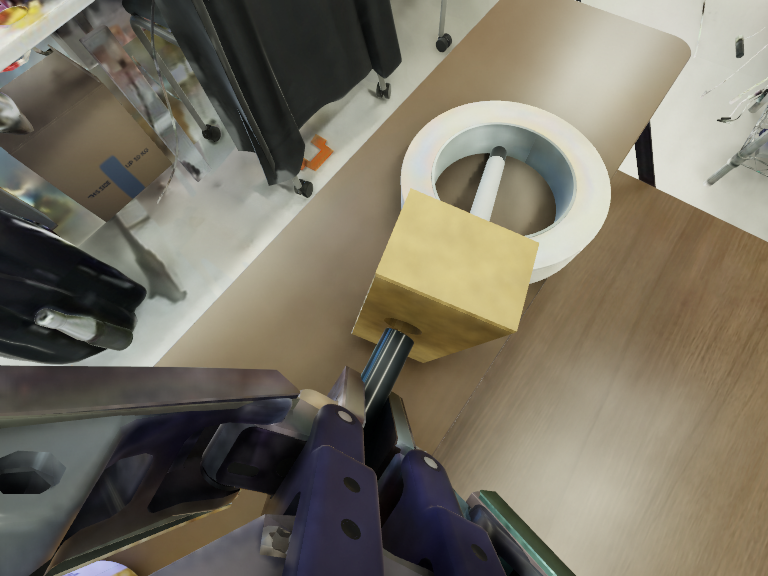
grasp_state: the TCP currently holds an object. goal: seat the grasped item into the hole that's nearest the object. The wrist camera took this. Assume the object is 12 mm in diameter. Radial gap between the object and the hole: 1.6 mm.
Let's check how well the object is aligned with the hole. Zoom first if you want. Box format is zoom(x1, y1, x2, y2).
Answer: zoom(340, 290, 490, 440)
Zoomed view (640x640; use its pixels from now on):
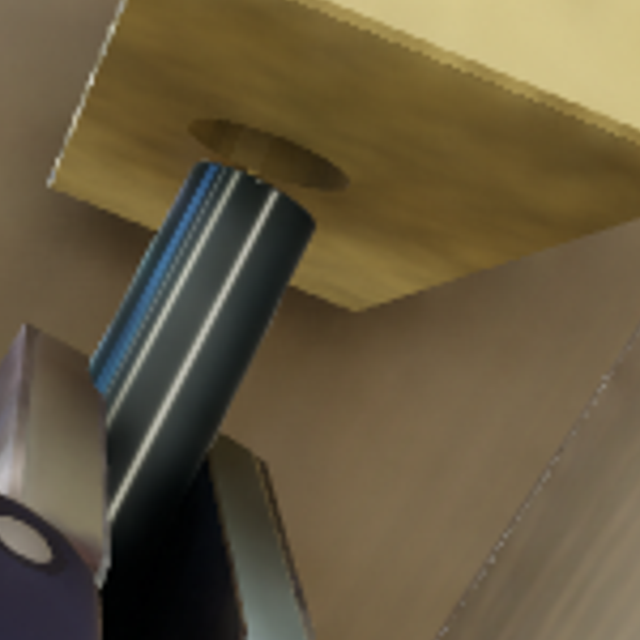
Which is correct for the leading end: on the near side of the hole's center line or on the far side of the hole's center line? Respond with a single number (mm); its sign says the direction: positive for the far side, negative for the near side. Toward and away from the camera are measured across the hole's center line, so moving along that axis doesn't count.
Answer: -0.1
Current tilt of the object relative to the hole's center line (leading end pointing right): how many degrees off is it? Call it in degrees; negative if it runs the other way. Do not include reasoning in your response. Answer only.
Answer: 6
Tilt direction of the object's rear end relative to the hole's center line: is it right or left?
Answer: left
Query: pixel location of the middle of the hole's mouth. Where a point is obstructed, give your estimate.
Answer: (267, 155)
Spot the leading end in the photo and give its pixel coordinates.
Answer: (254, 195)
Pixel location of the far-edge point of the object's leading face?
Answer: (249, 210)
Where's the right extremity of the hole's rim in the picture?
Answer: (349, 186)
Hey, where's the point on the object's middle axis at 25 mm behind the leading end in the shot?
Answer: (121, 462)
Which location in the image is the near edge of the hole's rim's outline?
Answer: (275, 134)
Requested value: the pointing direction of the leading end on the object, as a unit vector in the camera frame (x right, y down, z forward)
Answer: [0.45, -0.83, 0.34]
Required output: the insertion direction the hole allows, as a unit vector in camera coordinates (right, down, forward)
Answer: [0.35, -0.88, 0.32]
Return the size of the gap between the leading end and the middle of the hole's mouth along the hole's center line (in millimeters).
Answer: 3.7 mm
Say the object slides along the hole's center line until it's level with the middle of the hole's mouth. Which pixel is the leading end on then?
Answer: (269, 156)
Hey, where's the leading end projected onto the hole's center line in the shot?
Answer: (253, 194)
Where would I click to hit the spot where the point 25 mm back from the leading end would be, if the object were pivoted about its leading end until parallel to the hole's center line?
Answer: (151, 477)
